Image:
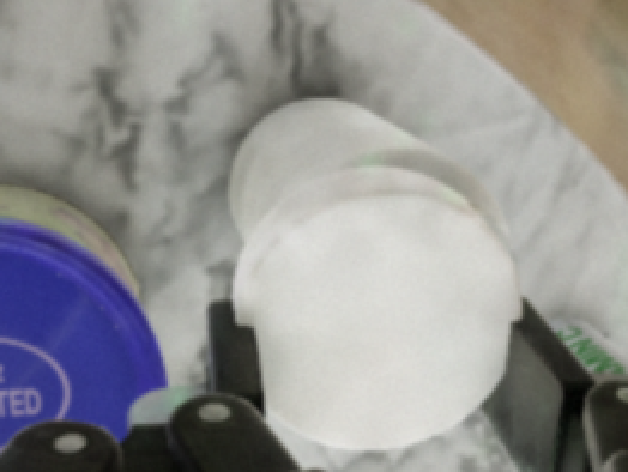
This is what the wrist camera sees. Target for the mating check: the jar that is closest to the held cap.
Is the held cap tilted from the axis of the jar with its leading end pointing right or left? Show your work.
Leading end at (368, 295)
10 mm back along its center line: (379, 319)
If it were straight, that would be at (384, 315)
The difference has a component of 4.3 px left
At about 5.86 px/mm, that's 4.3 / 5.86 = 0.7 mm
Its back end leans asin(0.7 / 10) = 4° that way, so its leading end points right
Answer: Right
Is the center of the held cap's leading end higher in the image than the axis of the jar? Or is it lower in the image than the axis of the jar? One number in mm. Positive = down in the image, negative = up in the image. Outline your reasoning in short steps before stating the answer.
Leading end at (368, 295), jar at (422, 298)
Gap along the axis ≈ 12.8 mm
Pushed straight on, it lands at (351, 273)
Its miss has a component of 26.7 px up in the image
Scale that way ≈ 5.05 px/mm
Offset = 26.7 / 5.05 = 5.3 mm
Answer: -5.3
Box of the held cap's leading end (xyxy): [232, 166, 499, 411]
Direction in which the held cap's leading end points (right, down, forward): [-0.04, -0.48, 0.87]
